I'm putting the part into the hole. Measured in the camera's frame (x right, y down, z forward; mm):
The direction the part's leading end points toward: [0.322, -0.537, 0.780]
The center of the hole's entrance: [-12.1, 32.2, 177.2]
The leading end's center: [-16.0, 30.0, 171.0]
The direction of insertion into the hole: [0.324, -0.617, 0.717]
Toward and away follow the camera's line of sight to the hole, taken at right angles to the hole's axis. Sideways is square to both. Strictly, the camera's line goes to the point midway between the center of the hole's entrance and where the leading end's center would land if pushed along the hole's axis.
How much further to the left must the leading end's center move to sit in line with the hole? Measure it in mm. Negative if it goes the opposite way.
-4.4

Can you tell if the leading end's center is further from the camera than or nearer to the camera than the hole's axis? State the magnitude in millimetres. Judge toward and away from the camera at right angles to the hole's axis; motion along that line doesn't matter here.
4.5 mm nearer

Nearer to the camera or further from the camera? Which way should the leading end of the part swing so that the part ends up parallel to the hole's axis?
nearer

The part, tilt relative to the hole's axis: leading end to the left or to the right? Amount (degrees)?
2° right
